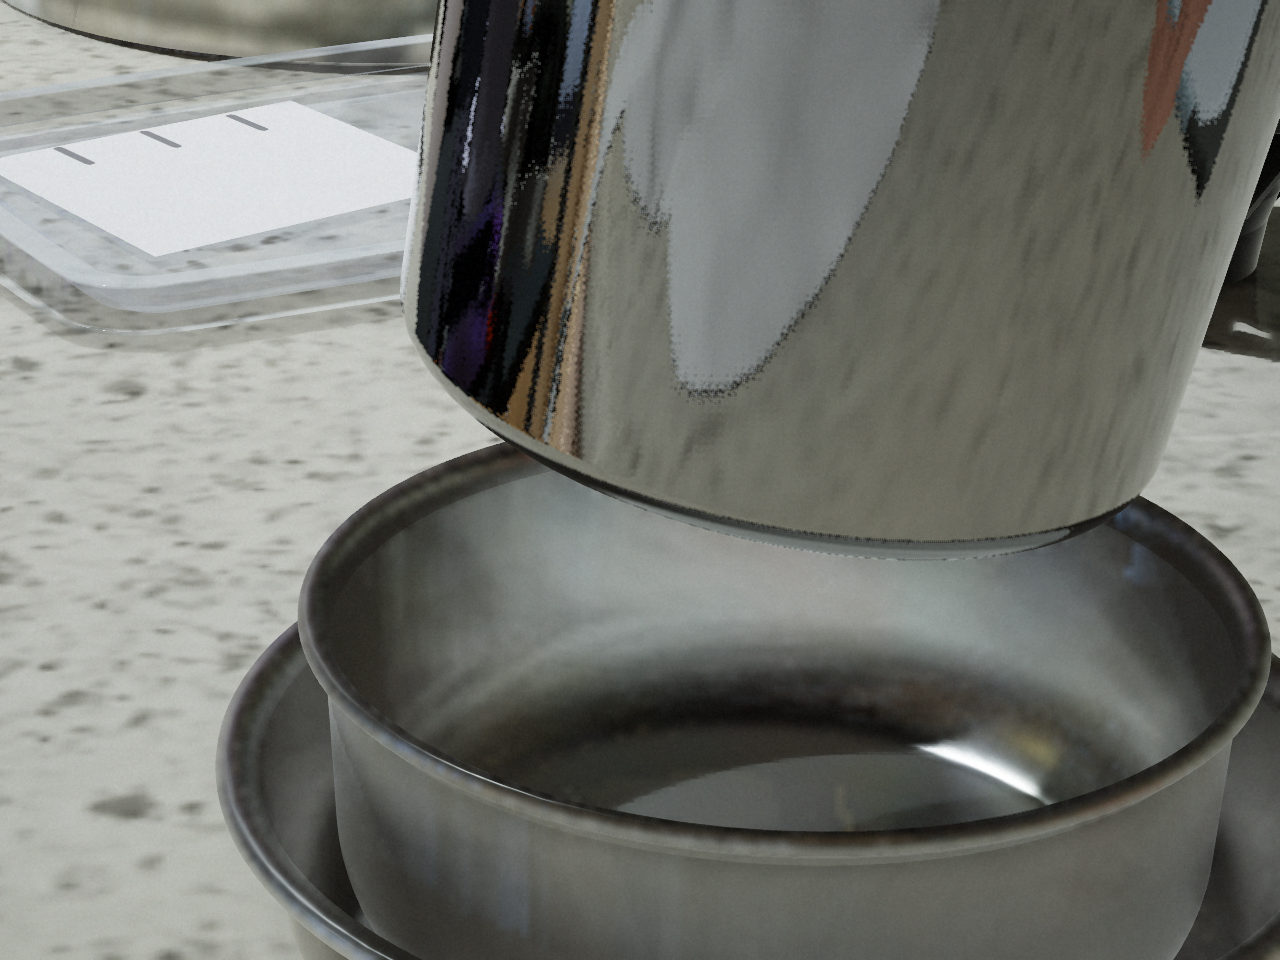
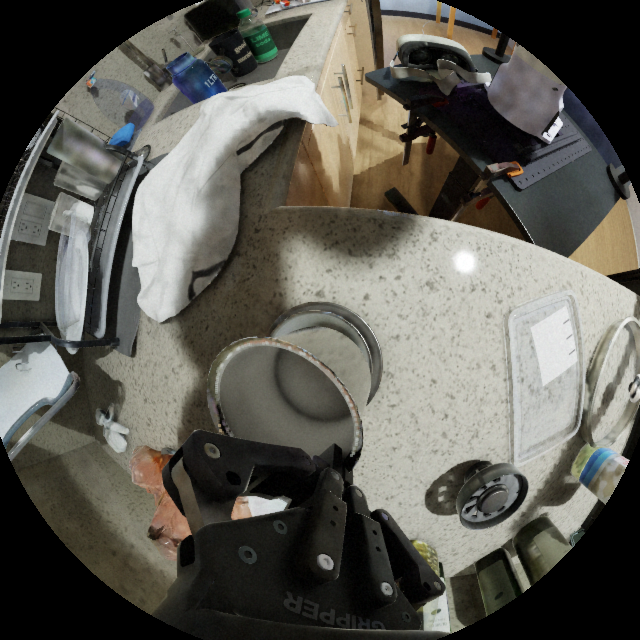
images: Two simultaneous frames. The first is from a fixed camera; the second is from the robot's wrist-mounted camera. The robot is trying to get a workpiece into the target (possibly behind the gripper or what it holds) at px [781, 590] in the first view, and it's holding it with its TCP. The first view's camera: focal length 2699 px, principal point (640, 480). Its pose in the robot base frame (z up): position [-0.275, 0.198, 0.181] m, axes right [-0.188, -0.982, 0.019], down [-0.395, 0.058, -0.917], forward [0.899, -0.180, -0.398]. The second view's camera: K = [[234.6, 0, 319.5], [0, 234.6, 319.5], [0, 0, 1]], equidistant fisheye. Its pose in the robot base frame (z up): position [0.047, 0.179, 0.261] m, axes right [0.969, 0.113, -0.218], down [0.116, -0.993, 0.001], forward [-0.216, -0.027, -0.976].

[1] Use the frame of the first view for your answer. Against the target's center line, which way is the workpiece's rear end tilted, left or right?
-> Right
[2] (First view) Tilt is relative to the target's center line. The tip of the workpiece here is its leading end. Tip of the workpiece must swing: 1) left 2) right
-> 2
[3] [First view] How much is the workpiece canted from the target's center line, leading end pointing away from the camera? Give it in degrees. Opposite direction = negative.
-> 4
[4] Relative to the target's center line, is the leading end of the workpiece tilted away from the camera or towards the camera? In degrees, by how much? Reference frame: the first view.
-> Away, 4°
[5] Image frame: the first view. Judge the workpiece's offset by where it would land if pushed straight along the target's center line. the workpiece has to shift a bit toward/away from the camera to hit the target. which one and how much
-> toward, 11 mm
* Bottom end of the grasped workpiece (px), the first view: (778, 372)
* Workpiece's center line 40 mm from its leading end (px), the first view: (854, 48)
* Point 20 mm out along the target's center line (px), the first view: (788, 431)
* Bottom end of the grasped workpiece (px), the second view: (319, 376)
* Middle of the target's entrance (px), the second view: (314, 368)
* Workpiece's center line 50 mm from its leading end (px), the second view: (294, 402)
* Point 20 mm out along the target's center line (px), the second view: (308, 372)
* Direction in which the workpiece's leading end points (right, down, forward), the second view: [0.33, -0.14, 0.93]
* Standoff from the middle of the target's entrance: 23 mm
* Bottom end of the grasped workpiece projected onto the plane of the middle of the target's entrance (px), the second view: (324, 371)
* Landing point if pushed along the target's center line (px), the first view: (770, 551)
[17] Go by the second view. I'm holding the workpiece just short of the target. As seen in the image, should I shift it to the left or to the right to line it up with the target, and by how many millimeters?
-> To the left, 11 mm
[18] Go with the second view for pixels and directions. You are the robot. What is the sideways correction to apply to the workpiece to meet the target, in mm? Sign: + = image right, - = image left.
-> -11 mm
